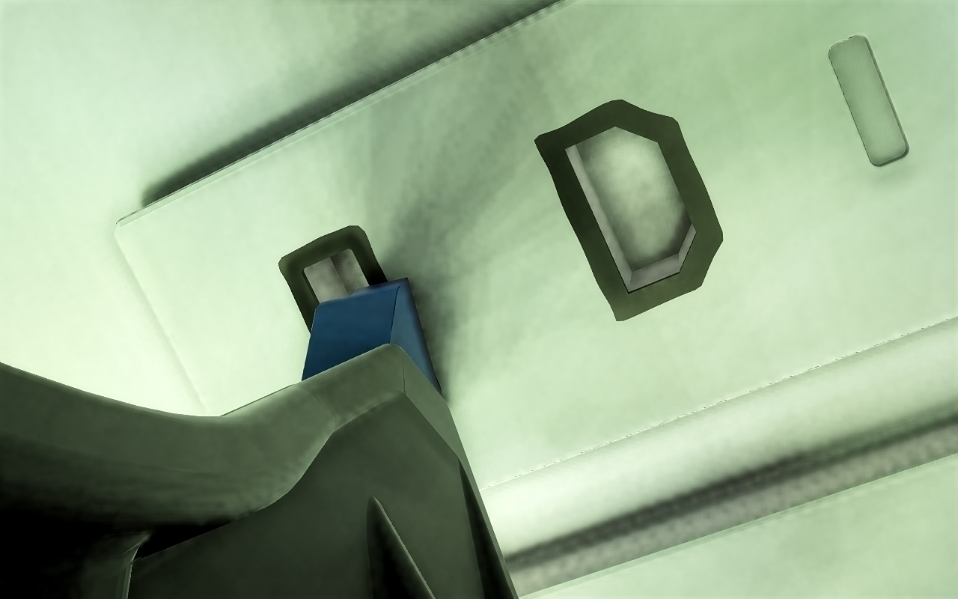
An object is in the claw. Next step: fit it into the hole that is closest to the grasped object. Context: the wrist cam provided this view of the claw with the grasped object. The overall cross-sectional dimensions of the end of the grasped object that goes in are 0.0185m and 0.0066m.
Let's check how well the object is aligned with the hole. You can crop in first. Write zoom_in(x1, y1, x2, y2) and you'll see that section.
zoom_in(230, 220, 540, 530)
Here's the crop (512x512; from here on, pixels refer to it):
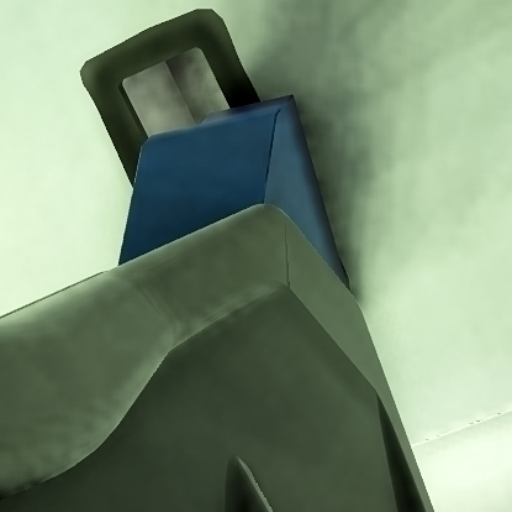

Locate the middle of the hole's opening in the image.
[214, 179]

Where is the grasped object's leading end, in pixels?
[284, 221]

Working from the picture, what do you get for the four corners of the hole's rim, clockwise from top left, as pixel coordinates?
[114, 82], [200, 44], [313, 276], [227, 310]

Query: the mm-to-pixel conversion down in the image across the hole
12.8

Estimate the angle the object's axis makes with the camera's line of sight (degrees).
22°

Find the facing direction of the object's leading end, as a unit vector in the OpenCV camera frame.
[0.11, -0.27, 0.96]

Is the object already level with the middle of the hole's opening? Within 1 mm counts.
yes

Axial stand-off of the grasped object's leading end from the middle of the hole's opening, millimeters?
1 mm

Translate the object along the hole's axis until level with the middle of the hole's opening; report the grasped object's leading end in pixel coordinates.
[287, 217]

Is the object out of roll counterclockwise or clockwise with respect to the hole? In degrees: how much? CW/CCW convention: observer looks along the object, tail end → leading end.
clockwise, 11°

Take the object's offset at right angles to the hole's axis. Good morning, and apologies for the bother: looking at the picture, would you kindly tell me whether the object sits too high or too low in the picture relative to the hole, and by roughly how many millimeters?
Too low, by 3 mm

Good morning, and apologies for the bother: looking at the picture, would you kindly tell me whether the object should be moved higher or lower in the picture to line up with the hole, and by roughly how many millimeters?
Higher, by 3 mm

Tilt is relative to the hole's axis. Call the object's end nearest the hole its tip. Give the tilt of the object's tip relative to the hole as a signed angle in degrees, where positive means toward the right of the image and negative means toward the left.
-4°

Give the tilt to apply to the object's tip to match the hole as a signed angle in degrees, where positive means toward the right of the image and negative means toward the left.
+4°

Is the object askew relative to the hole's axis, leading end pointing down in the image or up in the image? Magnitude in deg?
up, 1°
